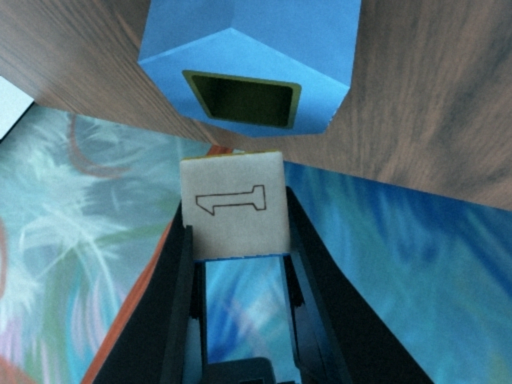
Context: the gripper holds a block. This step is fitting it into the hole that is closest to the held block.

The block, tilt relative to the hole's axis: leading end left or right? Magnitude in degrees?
Left, 14 degrees

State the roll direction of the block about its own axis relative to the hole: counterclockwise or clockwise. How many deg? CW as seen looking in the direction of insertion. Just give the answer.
0 degrees

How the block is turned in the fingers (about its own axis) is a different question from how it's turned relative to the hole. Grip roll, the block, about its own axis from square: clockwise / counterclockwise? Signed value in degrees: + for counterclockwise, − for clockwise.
7
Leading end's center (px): (235, 163)
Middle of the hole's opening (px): (245, 104)
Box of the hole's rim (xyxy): [189, 74, 294, 127]
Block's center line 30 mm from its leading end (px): (242, 250)
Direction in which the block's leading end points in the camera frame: [-0.08, -0.99, 0.09]
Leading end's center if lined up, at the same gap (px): (235, 162)
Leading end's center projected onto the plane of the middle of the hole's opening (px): (245, 105)
